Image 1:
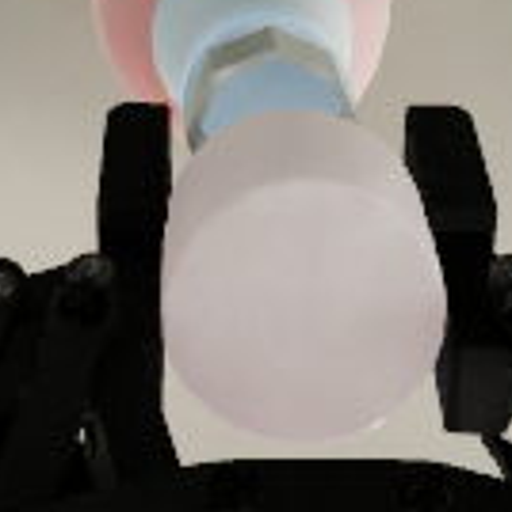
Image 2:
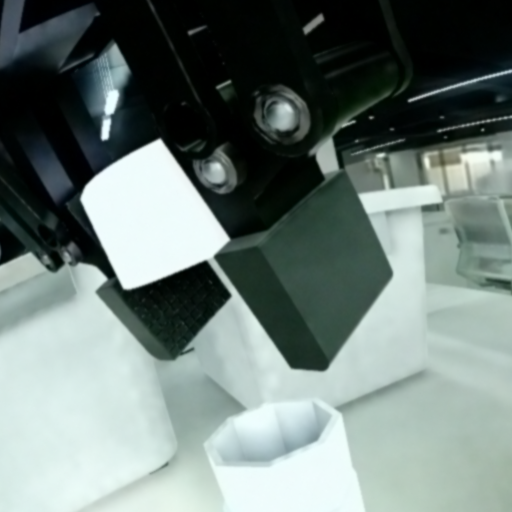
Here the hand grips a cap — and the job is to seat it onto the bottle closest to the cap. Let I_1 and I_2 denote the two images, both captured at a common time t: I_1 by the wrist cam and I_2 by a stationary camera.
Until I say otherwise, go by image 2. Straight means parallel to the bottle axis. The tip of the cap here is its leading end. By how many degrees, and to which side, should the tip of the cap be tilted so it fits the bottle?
7° to the left
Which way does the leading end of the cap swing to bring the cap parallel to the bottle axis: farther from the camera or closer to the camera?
Closer
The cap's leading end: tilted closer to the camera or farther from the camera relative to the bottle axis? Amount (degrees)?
4° farther
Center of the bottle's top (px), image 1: (274, 137)
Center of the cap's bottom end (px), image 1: (294, 232)
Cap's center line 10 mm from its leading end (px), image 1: (300, 282)
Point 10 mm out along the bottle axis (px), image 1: (280, 162)
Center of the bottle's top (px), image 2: (270, 428)
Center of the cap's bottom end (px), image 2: (215, 243)
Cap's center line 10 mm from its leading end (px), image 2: (190, 184)
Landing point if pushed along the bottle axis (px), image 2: (268, 429)
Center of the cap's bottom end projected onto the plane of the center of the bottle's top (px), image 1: (273, 141)
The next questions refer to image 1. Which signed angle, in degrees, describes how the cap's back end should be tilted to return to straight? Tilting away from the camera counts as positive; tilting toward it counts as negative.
-8°
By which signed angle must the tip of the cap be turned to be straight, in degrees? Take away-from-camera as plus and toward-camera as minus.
+8°
